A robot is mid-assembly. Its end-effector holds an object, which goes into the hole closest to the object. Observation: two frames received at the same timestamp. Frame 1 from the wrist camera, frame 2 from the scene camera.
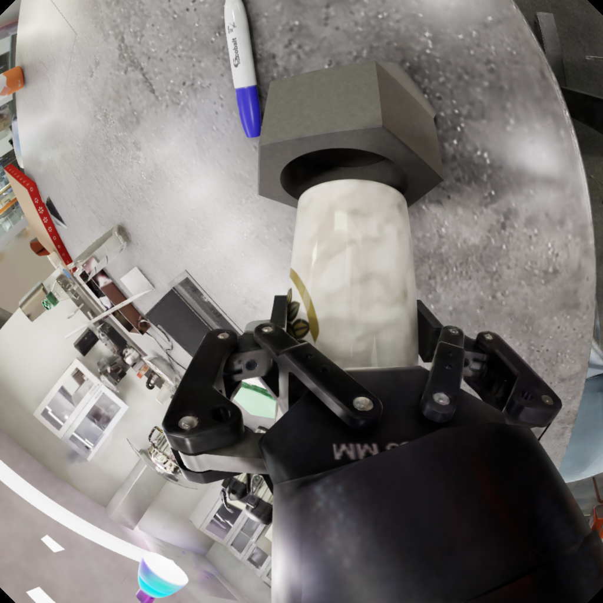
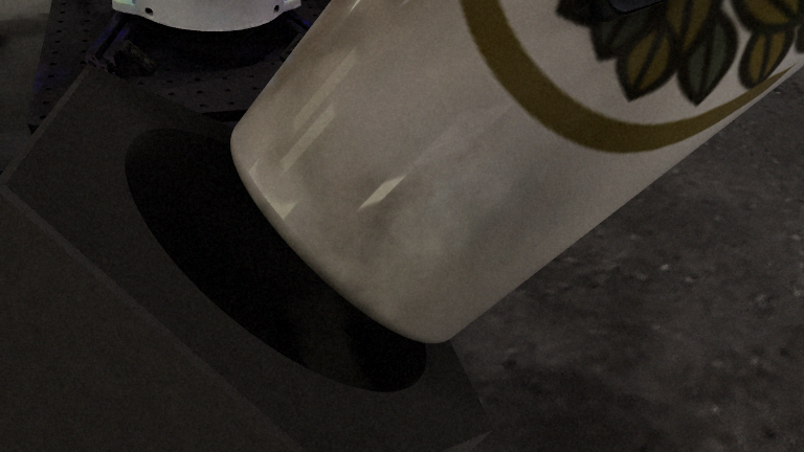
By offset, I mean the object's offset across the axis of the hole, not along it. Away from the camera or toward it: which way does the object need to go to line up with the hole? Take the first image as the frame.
toward
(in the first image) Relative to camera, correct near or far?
Near
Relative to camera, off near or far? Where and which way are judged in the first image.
Far
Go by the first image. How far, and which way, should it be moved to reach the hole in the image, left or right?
5.0 mm left
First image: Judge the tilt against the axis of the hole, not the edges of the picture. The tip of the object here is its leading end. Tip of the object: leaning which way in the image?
Left
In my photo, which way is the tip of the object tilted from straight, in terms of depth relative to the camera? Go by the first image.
Toward the camera
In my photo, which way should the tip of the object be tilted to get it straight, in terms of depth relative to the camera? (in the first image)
Away from the camera
